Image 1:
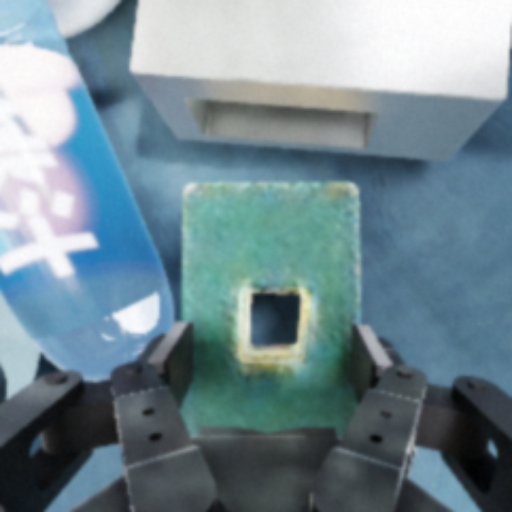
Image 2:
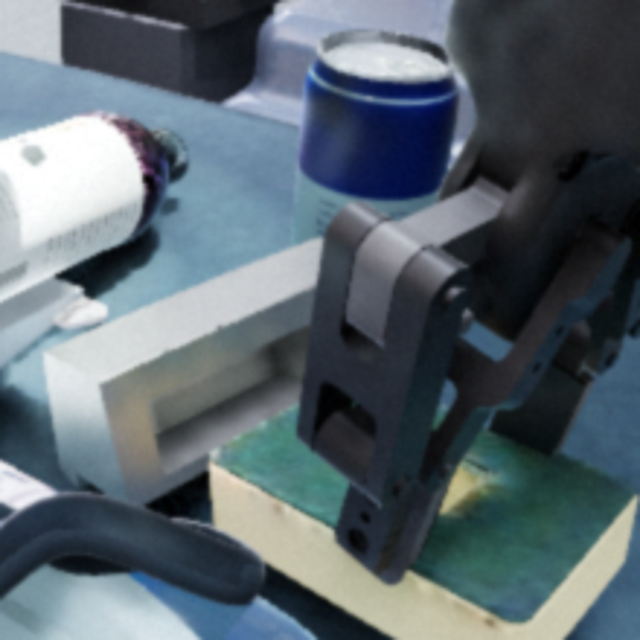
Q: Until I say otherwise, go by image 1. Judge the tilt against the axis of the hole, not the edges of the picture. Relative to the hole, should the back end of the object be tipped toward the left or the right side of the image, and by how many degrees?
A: Toward the left side, 6 degrees
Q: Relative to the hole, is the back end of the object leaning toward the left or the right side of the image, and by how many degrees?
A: Toward the right side, 6 degrees
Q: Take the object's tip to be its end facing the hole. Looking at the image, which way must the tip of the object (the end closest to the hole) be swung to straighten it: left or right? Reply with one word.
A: right
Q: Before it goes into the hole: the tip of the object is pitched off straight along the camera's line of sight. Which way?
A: Toward the lens
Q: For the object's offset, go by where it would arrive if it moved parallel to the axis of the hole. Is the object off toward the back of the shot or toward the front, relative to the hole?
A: Toward the back
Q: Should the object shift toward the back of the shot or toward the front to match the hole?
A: Toward the front
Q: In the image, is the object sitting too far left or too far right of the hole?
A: Left
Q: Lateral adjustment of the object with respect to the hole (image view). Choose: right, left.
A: Right
